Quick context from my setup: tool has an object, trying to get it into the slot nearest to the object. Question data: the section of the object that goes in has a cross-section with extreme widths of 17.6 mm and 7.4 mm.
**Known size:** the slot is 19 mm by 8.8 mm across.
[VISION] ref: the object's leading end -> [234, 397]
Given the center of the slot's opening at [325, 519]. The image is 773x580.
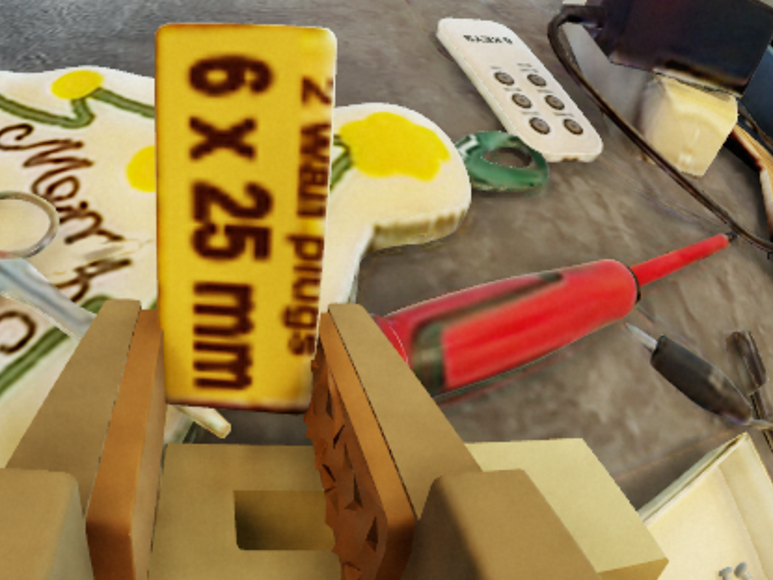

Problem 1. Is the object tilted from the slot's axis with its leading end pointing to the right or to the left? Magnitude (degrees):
0°
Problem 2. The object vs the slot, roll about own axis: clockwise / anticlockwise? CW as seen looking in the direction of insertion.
clockwise
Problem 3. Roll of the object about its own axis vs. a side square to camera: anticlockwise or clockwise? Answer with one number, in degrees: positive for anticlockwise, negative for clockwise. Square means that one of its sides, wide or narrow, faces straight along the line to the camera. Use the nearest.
-3
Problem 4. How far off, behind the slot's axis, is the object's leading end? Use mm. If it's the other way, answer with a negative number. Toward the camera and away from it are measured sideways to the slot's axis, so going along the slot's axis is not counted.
14
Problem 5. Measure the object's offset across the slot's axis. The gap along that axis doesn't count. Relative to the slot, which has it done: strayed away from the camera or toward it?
away
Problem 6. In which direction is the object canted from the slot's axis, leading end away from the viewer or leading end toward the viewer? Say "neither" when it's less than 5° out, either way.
neither
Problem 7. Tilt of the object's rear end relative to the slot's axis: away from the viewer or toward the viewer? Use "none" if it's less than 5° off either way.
none
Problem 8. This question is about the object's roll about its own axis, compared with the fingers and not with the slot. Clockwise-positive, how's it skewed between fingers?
+7°
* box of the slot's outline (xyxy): [233, 489, 422, 550]
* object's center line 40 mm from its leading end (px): [248, 38]
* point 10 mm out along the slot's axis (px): [340, 442]
